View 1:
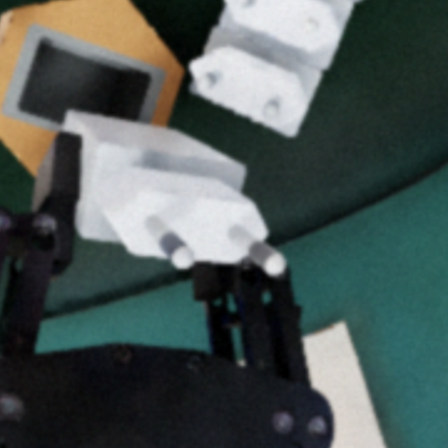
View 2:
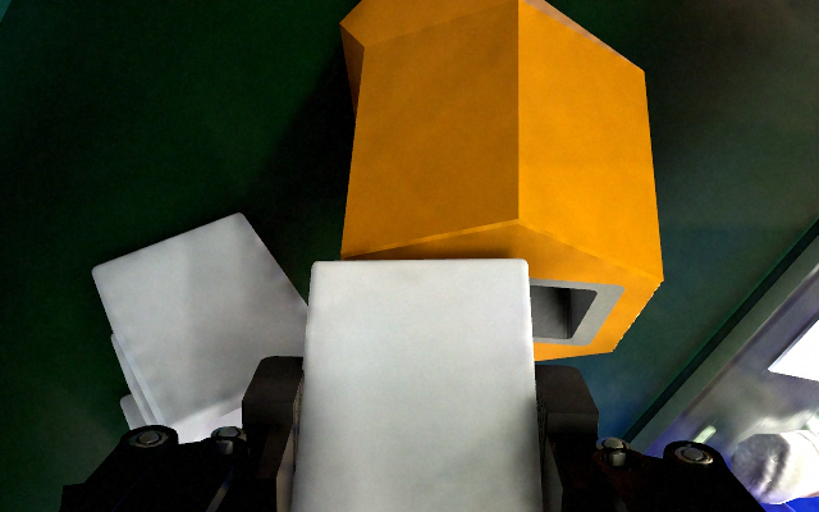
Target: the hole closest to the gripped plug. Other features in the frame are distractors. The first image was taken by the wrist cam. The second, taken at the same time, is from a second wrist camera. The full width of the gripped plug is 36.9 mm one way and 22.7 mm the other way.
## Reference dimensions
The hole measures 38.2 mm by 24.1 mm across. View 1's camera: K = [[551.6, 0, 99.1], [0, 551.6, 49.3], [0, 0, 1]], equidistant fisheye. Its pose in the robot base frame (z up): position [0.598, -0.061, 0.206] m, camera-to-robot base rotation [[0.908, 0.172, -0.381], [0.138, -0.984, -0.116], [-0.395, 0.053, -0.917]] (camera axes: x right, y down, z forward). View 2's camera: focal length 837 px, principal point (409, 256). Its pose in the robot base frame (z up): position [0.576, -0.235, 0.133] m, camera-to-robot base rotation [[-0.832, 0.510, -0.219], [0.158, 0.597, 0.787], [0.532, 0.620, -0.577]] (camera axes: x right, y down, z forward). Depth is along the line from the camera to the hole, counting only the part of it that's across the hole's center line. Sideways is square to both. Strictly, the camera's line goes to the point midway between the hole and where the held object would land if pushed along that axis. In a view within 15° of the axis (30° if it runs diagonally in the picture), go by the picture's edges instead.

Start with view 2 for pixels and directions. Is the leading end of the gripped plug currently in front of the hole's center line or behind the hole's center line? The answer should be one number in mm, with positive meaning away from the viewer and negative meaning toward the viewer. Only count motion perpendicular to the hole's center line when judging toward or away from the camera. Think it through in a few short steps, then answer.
View 2: leading end at (421, 289), hole at (489, 309)
View 1: leading end at (116, 155), hole at (86, 91)
Let g be the gap along the axis, d the offset away from view 2's camera, and s the offset to the right in view 2
s ≈ -13.0 mm
In view 2 it looks -3.3 mm out along the axis: 0.9 g + 0.43 d + 0.02 s = -3.3
In view 1 it looks 15.4 mm across the axis (down is positive): -0.99 d + 0.12 s = 15.4
Solving: g = 4.8 mm, d = -17.1 mm
So: -17.1

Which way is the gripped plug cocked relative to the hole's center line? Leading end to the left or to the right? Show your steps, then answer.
Leading end at (421, 289)
30 mm back along its center line: (419, 451)
If it were straight, that would be at (411, 453)
The difference has a component of 8.0 px to the right
At about 6.12 px/mm, that's 8.0 / 6.12 = 1.3 mm
Its back end leans asin(1.3 / 30) = 2° that way, so its leading end points to the left
So: left

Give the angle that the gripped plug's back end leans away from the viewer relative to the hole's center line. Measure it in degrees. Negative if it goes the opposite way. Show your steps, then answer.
Leading end at (421, 289)
30 mm back along its center line: (419, 451)
If it were straight, that would be at (411, 453)
The difference has a component of 2.1 px toward the viewer
At about 1.69 px/mm, that's 2.1 / 1.69 = 1.2 mm
Its back end leans asin(1.2 / 30) = 2° that way, so its leading end points away from the viewer
So: -2

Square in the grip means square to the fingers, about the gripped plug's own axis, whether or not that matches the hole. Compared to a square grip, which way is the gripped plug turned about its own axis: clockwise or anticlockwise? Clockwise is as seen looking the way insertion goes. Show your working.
Across its leading end, its midline runs from (320, 290) to (524, 288)
Square in the fingers, that would run from (319, 287) to (523, 291)
So it's rolled about 4° anticlockwise
So: anticlockwise

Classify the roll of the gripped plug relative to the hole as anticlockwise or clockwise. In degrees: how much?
anticlockwise, 7°

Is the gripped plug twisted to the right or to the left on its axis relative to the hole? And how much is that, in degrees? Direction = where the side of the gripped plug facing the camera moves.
left, 7°

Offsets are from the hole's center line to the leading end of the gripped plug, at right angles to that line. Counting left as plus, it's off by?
13.0 mm

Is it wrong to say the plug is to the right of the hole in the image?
Yes
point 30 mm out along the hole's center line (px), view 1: (113, 101)
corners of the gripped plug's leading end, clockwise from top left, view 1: (67, 108), (179, 130), (163, 197), (51, 180)
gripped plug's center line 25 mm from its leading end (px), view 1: (138, 175)
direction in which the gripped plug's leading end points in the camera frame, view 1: [-0.21, -0.04, 0.98]
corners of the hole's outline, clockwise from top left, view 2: (397, 274), (599, 290), (570, 339), (392, 325)
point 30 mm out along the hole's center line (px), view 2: (487, 457)
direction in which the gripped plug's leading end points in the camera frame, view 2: [0.02, -0.86, 0.52]
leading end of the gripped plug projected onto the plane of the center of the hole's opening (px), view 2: (423, 266)
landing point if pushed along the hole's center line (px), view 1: (112, 152)

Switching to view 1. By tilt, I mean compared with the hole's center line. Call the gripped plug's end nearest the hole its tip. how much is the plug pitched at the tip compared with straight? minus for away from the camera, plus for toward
-2°
